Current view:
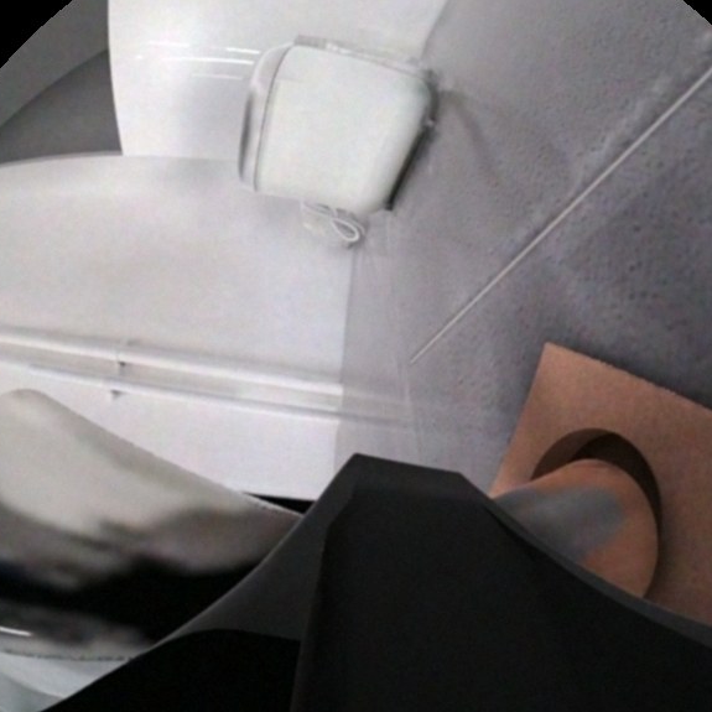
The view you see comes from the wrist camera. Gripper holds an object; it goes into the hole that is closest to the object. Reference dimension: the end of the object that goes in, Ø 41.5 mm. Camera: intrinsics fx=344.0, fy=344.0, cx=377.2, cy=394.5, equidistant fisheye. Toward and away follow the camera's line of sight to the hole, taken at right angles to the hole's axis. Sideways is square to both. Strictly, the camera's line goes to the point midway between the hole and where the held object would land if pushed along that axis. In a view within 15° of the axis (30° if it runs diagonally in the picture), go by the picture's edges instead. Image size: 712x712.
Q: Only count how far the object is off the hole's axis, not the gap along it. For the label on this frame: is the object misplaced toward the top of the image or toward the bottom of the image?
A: Bottom
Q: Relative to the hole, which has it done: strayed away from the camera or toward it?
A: toward
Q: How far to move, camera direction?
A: 1 mm away from the camera.
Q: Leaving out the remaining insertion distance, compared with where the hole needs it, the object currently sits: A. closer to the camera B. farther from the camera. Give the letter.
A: A
